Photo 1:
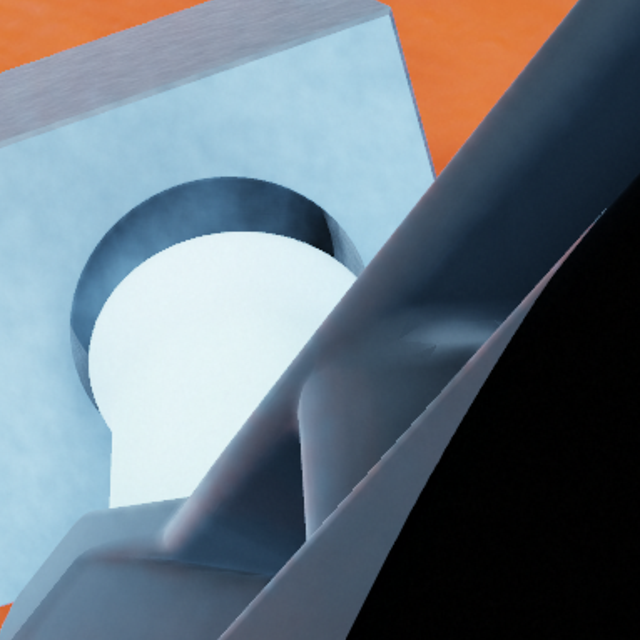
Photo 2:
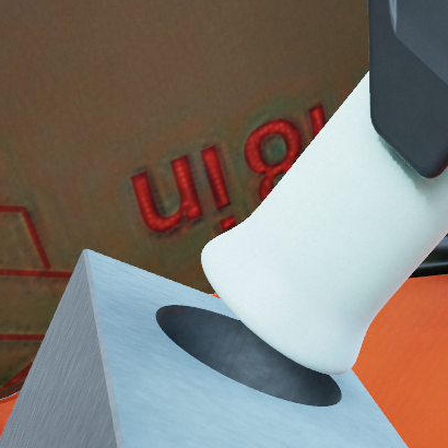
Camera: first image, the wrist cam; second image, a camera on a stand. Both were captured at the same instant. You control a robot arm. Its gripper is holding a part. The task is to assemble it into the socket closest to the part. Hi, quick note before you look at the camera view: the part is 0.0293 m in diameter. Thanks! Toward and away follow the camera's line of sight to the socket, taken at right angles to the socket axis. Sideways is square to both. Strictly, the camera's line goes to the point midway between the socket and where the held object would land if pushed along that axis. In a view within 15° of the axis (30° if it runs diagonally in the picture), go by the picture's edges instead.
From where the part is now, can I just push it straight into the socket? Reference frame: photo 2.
No. Tilt the part's rear end 14 degrees to the left and 6 degrees away from the viewer, pivoting on its leading end. Then push it straight in.
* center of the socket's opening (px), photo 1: [223, 325]
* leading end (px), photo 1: [237, 357]
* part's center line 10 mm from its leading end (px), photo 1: [243, 416]
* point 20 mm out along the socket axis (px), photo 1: [256, 397]
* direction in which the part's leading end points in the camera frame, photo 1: [0.00, -0.52, 0.86]
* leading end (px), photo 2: [275, 311]
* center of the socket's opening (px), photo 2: [250, 353]
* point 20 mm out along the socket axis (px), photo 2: [305, 239]
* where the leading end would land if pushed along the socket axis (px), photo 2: [254, 354]
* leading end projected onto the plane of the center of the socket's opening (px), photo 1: [225, 331]
